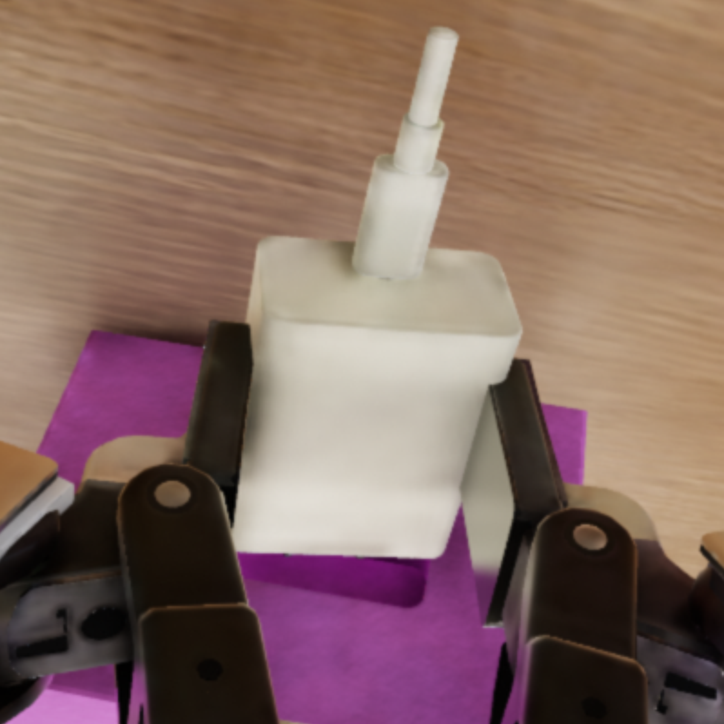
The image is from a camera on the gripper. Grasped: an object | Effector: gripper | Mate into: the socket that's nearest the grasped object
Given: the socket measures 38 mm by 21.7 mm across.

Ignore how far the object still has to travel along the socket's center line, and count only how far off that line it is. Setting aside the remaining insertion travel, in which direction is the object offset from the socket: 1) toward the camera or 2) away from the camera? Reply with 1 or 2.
1
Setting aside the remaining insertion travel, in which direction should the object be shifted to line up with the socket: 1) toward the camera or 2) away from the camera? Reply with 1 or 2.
2
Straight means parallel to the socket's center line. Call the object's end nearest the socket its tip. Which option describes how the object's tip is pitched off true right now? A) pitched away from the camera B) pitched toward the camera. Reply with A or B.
B
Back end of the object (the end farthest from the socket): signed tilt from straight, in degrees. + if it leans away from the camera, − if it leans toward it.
8.3°
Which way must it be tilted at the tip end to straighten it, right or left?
right
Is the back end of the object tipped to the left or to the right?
right
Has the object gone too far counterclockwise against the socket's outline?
Yes
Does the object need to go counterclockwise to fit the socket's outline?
No
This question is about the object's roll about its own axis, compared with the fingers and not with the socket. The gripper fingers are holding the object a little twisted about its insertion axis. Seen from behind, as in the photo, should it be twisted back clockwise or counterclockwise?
Clockwise
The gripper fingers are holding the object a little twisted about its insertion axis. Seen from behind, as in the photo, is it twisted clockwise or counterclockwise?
Counterclockwise
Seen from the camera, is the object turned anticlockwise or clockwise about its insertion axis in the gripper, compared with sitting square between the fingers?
Anticlockwise
